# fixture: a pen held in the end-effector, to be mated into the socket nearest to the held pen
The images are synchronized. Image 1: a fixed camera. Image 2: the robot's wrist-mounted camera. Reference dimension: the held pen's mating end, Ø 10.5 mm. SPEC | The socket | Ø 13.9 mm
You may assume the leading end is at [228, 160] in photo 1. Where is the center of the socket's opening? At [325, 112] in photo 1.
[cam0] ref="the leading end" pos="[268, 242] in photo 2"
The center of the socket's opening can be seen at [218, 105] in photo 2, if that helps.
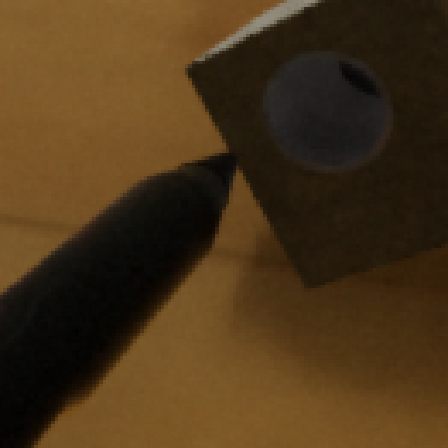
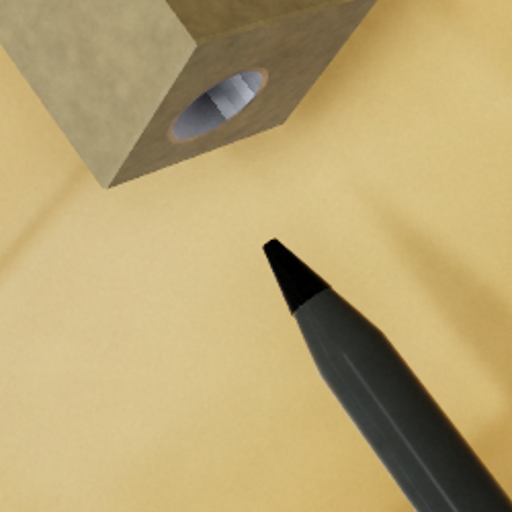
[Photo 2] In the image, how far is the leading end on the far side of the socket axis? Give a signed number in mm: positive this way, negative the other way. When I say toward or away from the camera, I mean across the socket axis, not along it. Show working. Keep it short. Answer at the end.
Photo 2: leading end at [268, 242], socket at [218, 105]
Photo 1: leading end at [228, 160], socket at [325, 112]
Let g be the gap along the axis, d the offset away from photo 2's camera, and s the offset to the right in photo 2
s ≈ -5.1 mm
In photo 2 it looks 18.0 mm out along the axis: 0.95 g + 0.32 d + 0.01 s = 18.0
In photo 1 it looks 10.9 mm out along the axis: 0.4 g + 0.87 d - 0.29 s = 10.9
Solving: g = 18.2 mm, d = 2.5 mm
=> 2.5

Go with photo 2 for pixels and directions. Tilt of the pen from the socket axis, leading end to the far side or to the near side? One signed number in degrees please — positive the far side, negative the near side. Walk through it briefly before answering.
If it were straight, the pen would be seen about 77° from end-on
It's seen about 78° from end-on
Its rear end leans 78 - 77 = 1° to the far side, so its leading end points to the near side
=> -1

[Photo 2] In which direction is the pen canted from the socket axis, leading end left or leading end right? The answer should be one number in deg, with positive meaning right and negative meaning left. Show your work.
Leading end at [268, 242]
30 mm back along its center line: [404, 426]
If it were straight, that would be at [401, 428]
The difference has a component of 3.5 px right
At about 7.77 px/mm, that's 3.5 / 7.77 = 0.5 mm
Its rear end leans asin(0.5 / 30) = 1° that way, so its leading end points left
=> -1

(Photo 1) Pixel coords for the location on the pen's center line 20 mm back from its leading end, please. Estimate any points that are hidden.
[160, 228]

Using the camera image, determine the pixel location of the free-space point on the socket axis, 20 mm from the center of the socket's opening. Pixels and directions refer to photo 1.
[273, 166]

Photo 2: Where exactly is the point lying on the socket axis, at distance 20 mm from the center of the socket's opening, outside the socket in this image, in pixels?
[306, 228]

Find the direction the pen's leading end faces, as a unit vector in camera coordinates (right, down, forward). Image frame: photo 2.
[-0.60, -0.80, 0.07]

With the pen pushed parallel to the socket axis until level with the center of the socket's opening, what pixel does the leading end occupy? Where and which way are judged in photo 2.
[190, 132]

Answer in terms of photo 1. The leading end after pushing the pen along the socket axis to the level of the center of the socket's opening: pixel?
[279, 113]

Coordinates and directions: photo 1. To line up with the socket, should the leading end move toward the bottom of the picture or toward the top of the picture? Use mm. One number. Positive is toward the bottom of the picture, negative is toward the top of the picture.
-1.2
